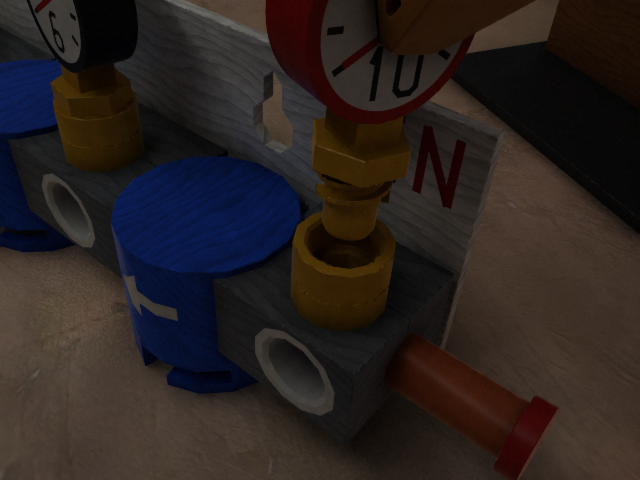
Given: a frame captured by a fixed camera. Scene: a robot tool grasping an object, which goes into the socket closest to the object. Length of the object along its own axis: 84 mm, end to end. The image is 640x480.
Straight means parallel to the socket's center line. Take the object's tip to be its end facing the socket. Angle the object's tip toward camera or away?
away
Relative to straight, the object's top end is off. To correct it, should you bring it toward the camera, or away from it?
toward
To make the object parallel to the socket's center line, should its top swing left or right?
left
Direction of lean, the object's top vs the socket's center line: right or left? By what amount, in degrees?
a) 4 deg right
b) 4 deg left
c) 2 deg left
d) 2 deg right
d
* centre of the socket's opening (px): [344, 240]
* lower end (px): [347, 227]
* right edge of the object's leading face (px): [372, 230]
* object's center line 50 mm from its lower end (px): [373, 54]
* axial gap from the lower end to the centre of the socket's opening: 4.7 mm
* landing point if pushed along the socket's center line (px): [346, 239]
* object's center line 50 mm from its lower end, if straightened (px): [364, 61]
